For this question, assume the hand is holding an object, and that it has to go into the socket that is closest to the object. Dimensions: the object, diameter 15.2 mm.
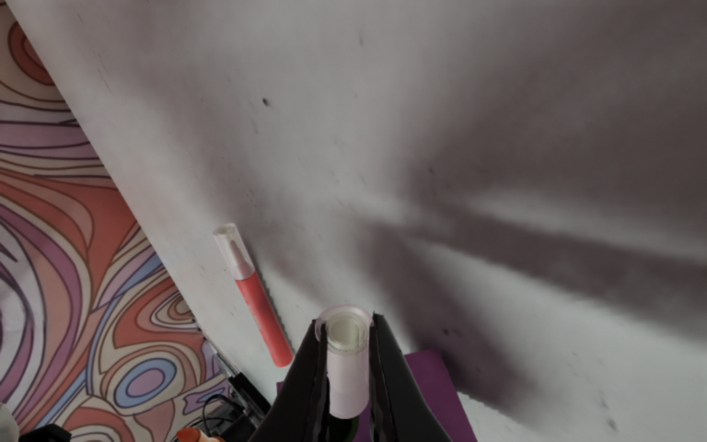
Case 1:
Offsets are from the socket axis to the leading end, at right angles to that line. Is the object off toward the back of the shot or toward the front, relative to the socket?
Toward the back
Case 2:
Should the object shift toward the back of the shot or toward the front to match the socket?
Toward the front
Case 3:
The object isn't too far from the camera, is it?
Yes, it is.
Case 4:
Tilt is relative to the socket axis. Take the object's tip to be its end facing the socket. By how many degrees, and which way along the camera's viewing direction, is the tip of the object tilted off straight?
2.7° toward the camera
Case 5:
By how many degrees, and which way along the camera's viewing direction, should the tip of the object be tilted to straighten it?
2.7° away from the camera
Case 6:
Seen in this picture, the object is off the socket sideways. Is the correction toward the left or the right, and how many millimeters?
Toward the left, 6.2 mm
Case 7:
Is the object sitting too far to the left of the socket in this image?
No
